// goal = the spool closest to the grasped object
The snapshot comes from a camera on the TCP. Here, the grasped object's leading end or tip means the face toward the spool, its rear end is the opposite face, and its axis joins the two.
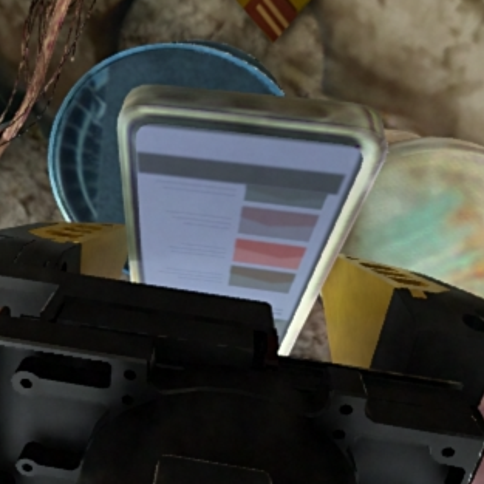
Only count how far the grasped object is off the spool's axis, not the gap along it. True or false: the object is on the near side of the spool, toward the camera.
False
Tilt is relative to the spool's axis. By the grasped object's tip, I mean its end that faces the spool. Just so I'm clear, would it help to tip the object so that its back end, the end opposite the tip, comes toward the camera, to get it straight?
Yes
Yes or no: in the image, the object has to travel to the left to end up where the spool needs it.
Yes
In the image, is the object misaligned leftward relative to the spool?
No
